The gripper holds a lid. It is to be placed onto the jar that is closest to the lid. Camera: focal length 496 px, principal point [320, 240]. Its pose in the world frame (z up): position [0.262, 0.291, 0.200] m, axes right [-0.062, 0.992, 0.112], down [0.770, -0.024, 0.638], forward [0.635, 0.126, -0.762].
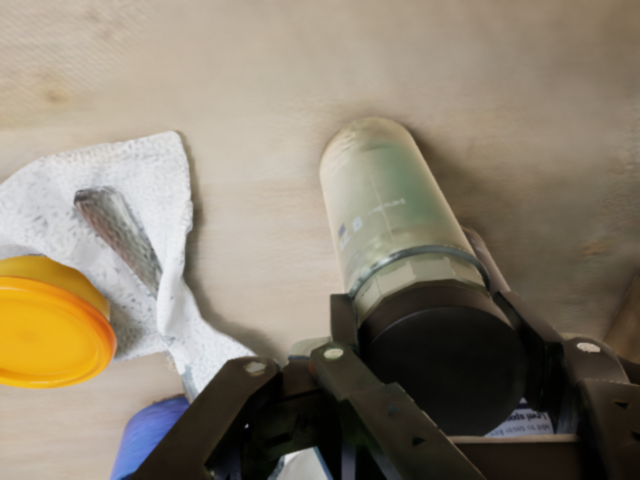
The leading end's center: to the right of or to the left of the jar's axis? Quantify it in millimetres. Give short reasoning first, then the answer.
Leading end at [431, 357], jar at [426, 325]
Gap along the axis ≈ 10.3 mm
Pushed straight on, it lands at [422, 331]
Its miss has a component of 6.0 px to the left
Scale that way ≈ 3.18 px/mm
Offset = 6.0 / 3.18 = 1.9 mm
Answer: left, 1.9 mm
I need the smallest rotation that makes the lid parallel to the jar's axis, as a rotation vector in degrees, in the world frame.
[-6, 17, 0]
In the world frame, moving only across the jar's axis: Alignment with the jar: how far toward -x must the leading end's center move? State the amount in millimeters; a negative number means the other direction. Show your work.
Move to the right ≈ 1.9 mm, along [-0.40, 0.92, 0.00]
Move further from the camera ≈ -2.2 mm, along [0.92, 0.40, 0.00]
x: 1.9 × -0.4 + -2.2 × 0.92 = -2.8 mm
Answer: +2.8
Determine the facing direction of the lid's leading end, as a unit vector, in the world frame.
[0.29, 0.11, -0.95]
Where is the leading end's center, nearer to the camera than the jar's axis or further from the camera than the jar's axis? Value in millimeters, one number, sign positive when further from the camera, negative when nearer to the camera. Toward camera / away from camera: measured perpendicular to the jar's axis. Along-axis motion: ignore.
+2.2
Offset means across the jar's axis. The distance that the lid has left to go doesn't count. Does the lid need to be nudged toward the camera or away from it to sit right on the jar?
Toward it
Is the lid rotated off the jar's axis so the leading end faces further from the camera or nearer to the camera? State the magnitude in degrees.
further, 18°
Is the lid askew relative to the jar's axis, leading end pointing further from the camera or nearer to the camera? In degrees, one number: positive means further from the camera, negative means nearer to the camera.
+18
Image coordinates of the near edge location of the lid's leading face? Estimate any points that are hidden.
[406, 289]
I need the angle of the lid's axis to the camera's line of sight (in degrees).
38°
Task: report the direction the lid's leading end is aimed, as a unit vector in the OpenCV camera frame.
[-0.02, -0.39, 0.92]
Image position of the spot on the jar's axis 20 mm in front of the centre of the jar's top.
[446, 379]
